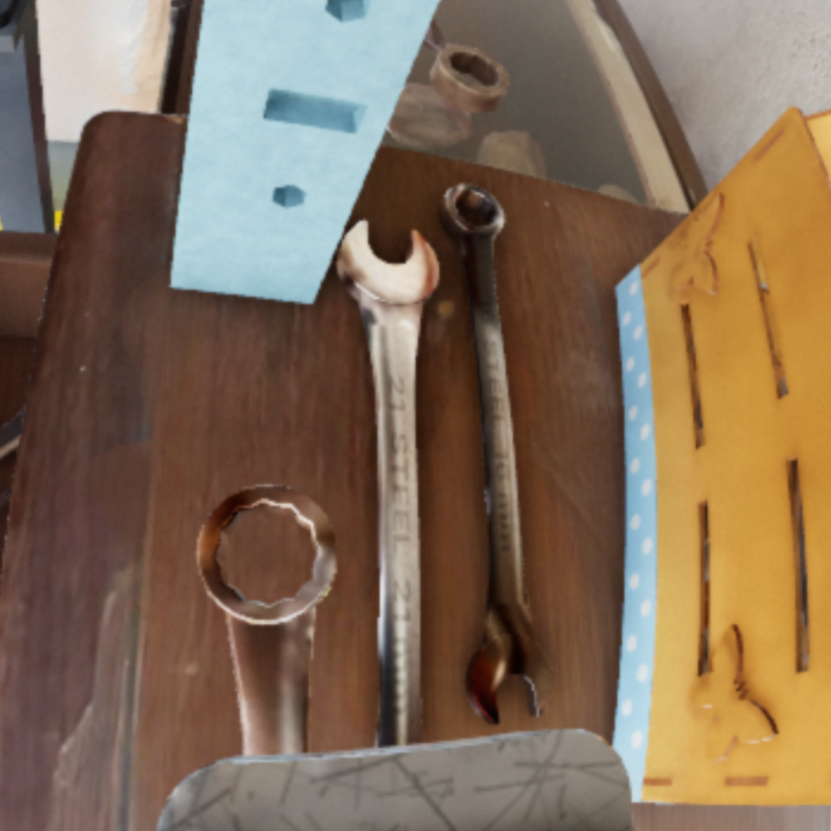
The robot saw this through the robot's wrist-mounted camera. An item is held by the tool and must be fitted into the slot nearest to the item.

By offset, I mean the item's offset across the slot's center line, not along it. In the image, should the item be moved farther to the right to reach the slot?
Yes

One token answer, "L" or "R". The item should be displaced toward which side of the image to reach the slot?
R

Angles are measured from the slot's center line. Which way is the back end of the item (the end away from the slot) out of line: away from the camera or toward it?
Away from the camera

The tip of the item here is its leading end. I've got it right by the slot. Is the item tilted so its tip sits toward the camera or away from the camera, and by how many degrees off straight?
Tip toward the camera, 8.8°

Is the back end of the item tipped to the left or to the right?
right
